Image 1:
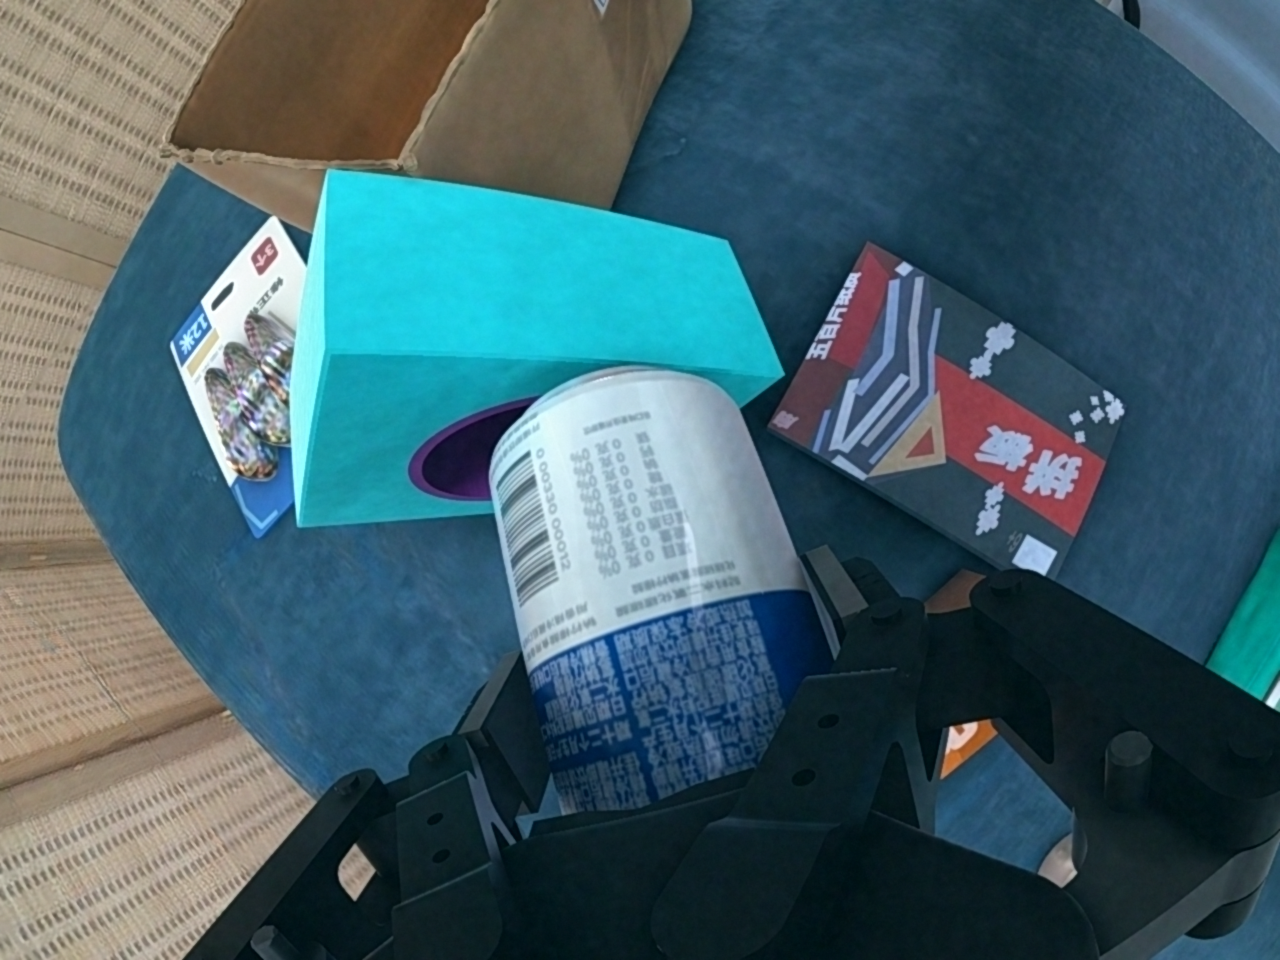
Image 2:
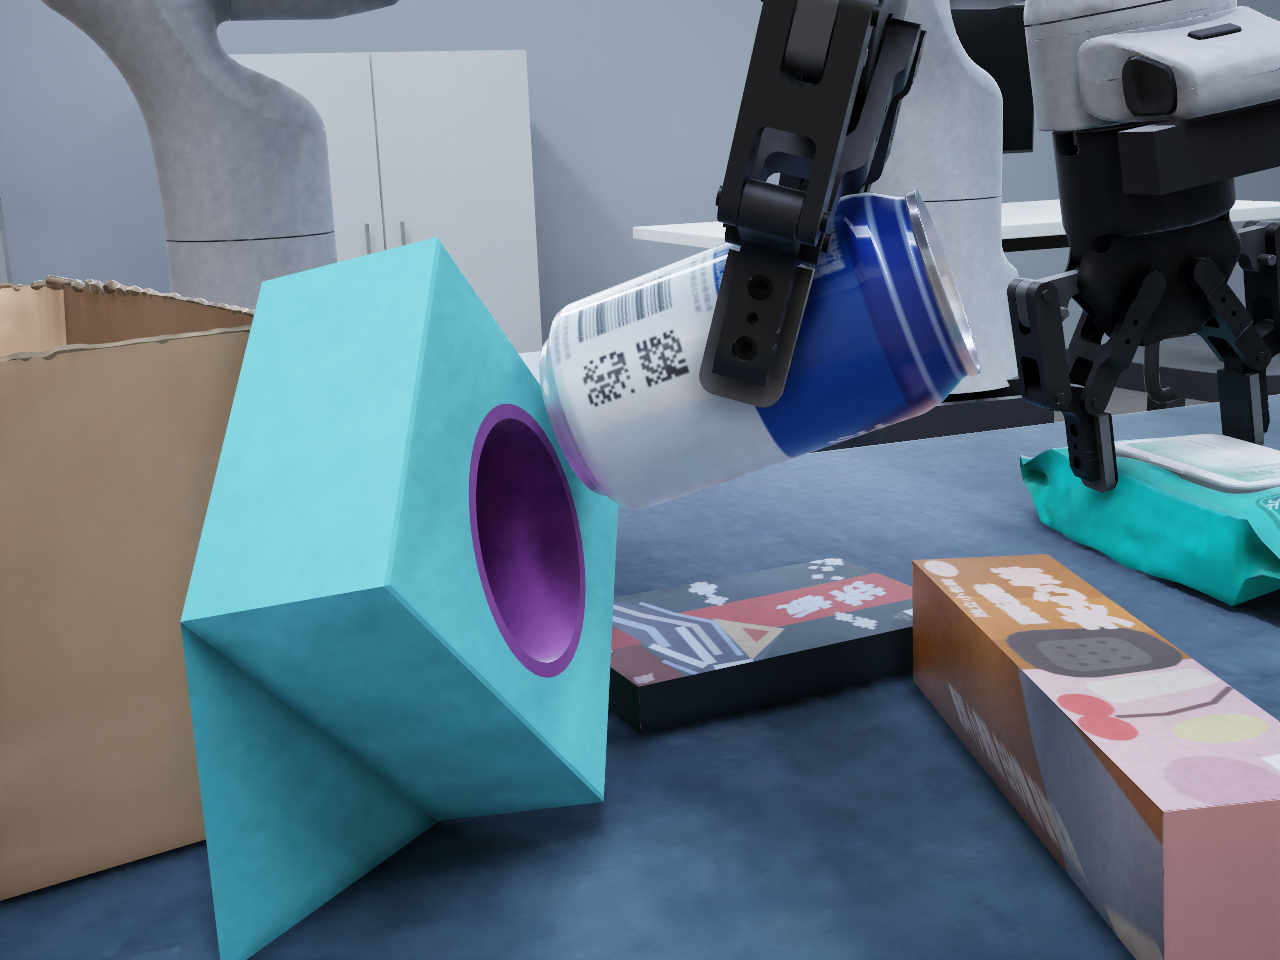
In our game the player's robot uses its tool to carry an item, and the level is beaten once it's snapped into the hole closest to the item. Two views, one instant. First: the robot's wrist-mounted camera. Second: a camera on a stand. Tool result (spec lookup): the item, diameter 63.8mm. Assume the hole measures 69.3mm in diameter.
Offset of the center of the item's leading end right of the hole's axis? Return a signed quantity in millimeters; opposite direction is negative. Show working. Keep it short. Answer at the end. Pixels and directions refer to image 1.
Leading end at [608, 424], hole at [532, 455]
Gap along the axis ≈ 10.8 mm
Pushed straight in, it lands at [598, 387]
Its miss has a component of 79.3 px right
Scale that way ≈ 3.52 px/mm
Offset = 79.3 / 3.52 = 22.5 mm
Answer: 22.5
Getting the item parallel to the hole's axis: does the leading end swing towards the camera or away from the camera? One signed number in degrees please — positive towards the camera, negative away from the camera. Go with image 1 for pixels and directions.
8
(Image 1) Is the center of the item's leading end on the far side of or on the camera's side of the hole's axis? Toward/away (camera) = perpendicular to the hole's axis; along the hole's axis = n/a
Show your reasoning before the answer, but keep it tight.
Image 1: leading end at [608, 424], hole at [532, 455]
Image 2: leading end at [577, 417], hole at [531, 539]
Let g be the gap along the axis, d the offset away from image 1's camera, and s the offset to the right in image 1
s ≈ 22.6 mm
In image 1 it looks -3.3 mm out along the axis: 0.93 g + 0.37 d - 0.02 s = -3.3
In image 2 it looks -33.0 mm across the axis (down is positive): 1.0 d + 0.06 s = -33.0
Solving: g = 10.6 mm, d = -34.4 mm
Answer: Camera's side
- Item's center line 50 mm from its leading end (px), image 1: [662, 612]
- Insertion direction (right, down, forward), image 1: [-0.26, -0.92, 0.29]
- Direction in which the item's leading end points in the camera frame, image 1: [-0.26, -0.87, 0.42]
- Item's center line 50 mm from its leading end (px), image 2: [732, 360]
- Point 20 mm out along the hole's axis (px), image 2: [597, 527]
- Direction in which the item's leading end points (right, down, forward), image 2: [-0.90, 0.31, 0.30]
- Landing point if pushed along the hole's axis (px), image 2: [543, 424]
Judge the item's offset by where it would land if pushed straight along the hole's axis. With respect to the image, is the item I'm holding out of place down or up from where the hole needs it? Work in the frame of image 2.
up
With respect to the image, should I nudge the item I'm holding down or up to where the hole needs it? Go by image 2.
down
